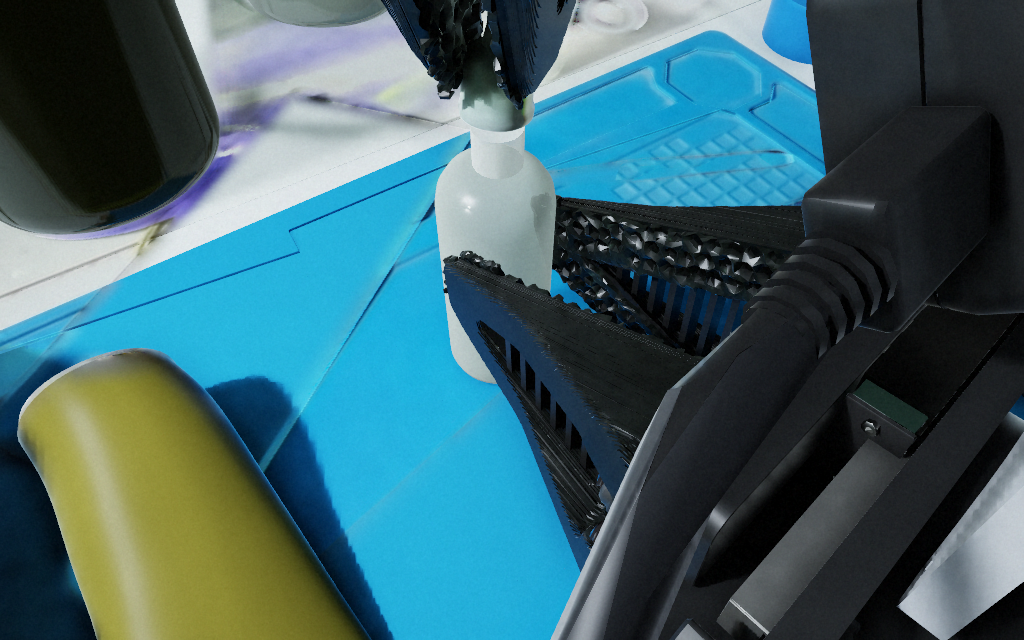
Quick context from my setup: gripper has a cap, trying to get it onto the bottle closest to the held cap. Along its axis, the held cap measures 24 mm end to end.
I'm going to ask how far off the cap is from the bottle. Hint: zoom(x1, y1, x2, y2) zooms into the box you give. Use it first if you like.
zoom(440, 60, 550, 170)
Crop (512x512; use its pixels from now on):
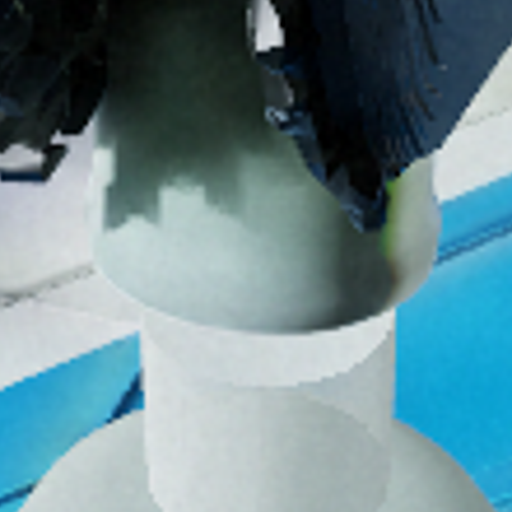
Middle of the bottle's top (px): [268, 303]
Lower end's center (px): [262, 238]
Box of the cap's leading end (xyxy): [84, 146, 439, 337]
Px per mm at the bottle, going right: 23.6
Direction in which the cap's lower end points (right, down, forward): [-0.04, 0.68, 0.73]
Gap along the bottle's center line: 3.2 mm
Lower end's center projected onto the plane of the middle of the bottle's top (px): [263, 302]
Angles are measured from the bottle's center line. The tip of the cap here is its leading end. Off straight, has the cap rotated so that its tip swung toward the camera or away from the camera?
Toward the camera
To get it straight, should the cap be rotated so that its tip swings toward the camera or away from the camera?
Away from the camera
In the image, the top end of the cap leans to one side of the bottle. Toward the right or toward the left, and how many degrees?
Toward the right, 2.4°
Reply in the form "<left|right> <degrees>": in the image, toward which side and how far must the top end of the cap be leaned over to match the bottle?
left 2.4
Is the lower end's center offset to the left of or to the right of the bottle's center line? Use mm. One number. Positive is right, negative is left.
-0.2
